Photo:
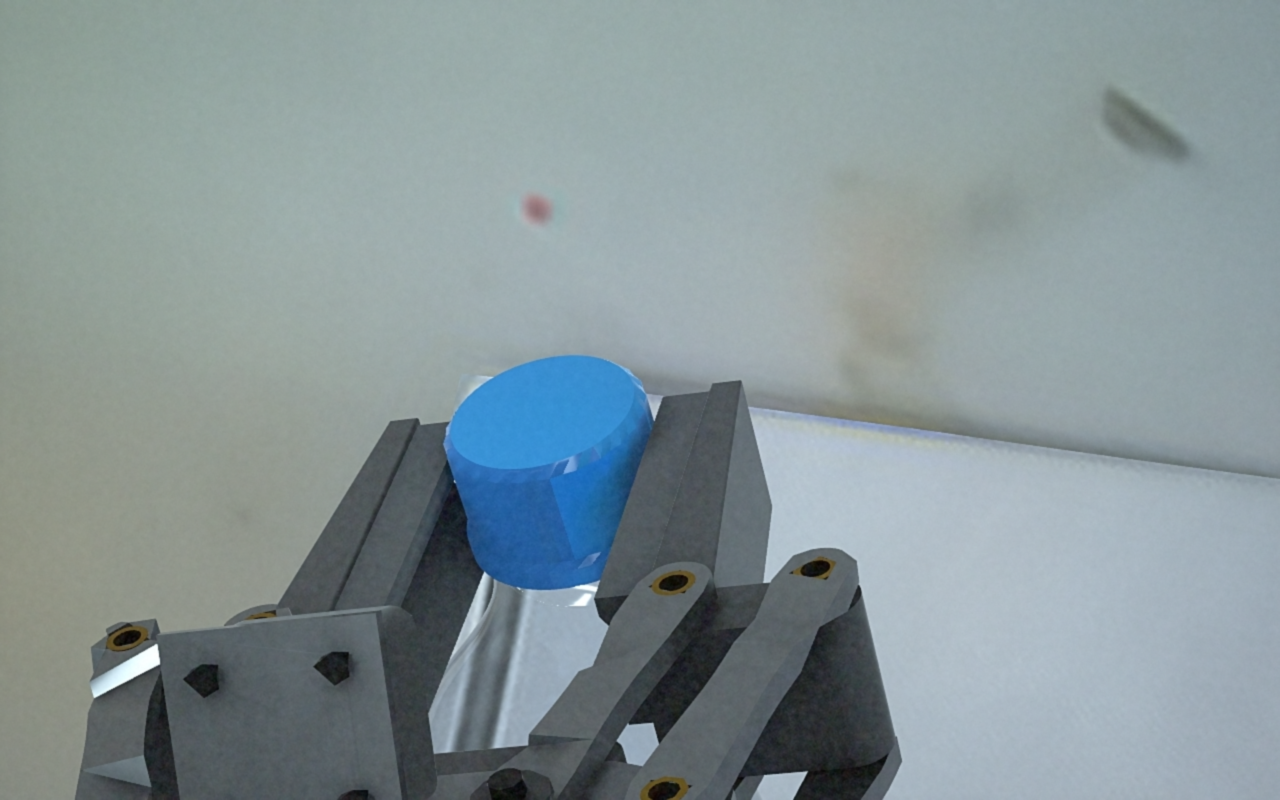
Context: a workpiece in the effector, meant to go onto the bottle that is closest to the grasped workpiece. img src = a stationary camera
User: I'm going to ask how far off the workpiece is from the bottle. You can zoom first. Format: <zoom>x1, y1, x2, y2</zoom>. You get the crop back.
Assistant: <zoom>460, 350, 750, 640</zoom>
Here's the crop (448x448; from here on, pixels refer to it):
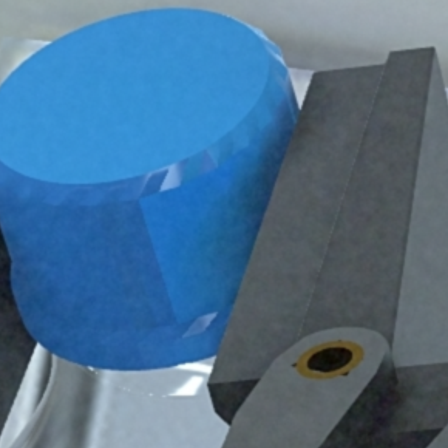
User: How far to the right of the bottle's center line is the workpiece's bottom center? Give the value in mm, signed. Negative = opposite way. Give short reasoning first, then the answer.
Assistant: Bottom at [180, 264], bottle at [183, 310]
Gap along the axis ≈ 6.1 mm
Pushed straight on, it lands at [179, 313]
Its miss has a component of 3.8 px to the left
Scale that way ≈ 10.14 px/mm
Offset = 3.8 / 10.14 = 0.4 mm
=> -0.4
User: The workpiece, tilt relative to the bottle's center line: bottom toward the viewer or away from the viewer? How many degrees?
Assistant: 1 degree toward
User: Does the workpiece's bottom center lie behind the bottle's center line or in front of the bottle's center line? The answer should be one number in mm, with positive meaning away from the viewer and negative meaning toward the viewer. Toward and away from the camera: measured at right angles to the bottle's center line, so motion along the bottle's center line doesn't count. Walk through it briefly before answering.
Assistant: Bottom at [180, 264], bottle at [183, 310]
Gap along the axis ≈ 6.1 mm
Pushed straight on, it lands at [179, 313]
Its miss has a component of 3.1 px toward the viewer
Scale that way ≈ 6.32 px/mm
Offset = 3.1 / 6.32 = 0.5 mm
=> -0.5
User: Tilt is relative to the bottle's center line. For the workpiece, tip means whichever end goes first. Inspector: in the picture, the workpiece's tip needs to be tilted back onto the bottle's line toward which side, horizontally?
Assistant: Left
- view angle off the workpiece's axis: 55 degrees
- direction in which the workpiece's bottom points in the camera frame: [0.24, 0.80, 0.55]
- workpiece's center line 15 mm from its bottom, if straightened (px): [181, 141]
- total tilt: 15 degrees
